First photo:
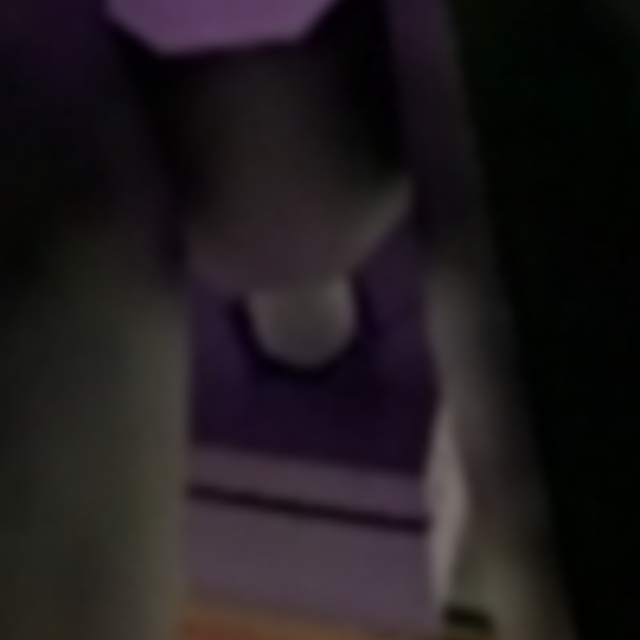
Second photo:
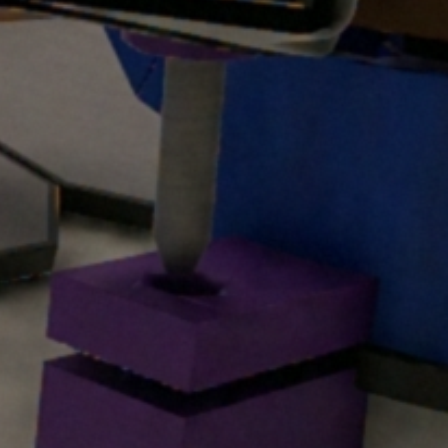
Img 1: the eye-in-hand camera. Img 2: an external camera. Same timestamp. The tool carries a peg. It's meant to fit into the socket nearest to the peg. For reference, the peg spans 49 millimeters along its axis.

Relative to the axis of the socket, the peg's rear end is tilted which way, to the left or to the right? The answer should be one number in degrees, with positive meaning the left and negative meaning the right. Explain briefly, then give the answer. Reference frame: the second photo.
Leading end at (178, 272)
20 mm back along its center line: (193, 84)
If it were straight, that would be at (201, 82)
The difference has a component of 7.5 px to the left
At about 10.05 px/mm, that's 7.5 / 10.05 = 0.7 mm
Its rear end leans asin(0.7 / 20) = 2° that way, so its leading end points to the right
Answer: 2
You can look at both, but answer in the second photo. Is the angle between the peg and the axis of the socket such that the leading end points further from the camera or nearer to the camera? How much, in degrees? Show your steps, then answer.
If it were straight, the peg would be seen about 74° from end-on
It's seen about 71° from end-on
Its rear end leans 74 - 71 = 3° nearer to the camera, so its leading end points further from the camera
Answer: 3° further
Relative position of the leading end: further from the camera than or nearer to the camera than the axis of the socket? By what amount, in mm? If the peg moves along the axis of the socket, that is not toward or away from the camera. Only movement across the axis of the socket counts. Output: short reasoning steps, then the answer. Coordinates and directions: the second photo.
The second photo: leading end at (178, 272), socket at (183, 282)
The first photo: leading end at (310, 345), socket at (305, 326)
Let g be the gap along the axis, d the offset away from the second photo's camera, and s the offset to the right in the second photo
s ≈ -0.6 mm
In the second photo it looks 1.0 mm out along the axis: 0.96 g + 0.27 d = 1.0
In the first photo it looks -1.3 mm out along the axis: 0.47 g + 0.84 d + 0.26 s = -1.3
Solving: g = 1.7 mm, d = -2.3 mm
Answer: 2.3 mm nearer
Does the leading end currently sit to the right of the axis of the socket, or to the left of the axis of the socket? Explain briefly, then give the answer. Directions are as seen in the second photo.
Leading end at (178, 272), socket at (183, 282)
Gap along the axis ≈ 1.7 mm
Pushed straight in, it lands at (177, 287)
Its miss has a component of 6.0 px to the left
Scale that way ≈ 9.62 px/mm
Offset = 6.0 / 9.62 = 0.6 mm
Answer: left
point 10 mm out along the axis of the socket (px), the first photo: (292, 253)
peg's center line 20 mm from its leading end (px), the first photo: (281, 210)
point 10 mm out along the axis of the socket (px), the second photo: (194, 190)
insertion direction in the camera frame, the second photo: [-0.07, 0.95, 0.30]
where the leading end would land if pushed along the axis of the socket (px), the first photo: (311, 356)
